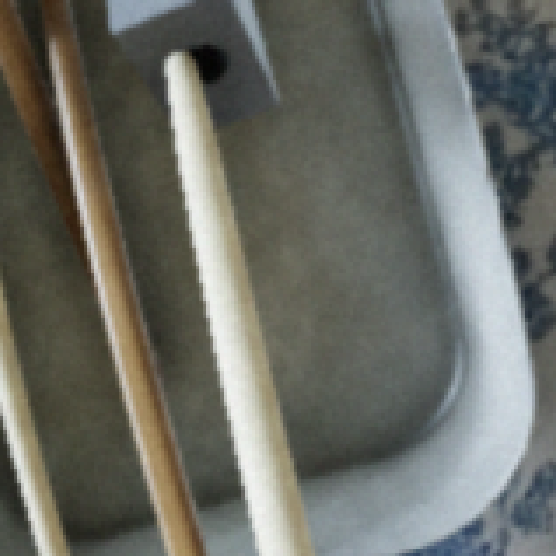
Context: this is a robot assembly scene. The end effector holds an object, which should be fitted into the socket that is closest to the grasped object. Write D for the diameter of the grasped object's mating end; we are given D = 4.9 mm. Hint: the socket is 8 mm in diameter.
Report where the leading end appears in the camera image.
[179, 59]
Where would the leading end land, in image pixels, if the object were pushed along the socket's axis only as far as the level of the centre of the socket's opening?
[178, 55]
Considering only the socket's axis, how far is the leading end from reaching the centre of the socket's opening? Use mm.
1.0 mm
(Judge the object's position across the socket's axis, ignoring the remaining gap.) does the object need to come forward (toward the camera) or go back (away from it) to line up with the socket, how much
back, 3.2 mm
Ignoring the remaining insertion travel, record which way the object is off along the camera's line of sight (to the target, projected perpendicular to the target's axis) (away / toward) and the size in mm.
Toward, 3.2 mm
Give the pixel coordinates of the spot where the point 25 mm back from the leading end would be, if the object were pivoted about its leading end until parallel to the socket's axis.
[203, 184]
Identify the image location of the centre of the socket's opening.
[201, 65]
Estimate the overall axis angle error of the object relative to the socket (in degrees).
0
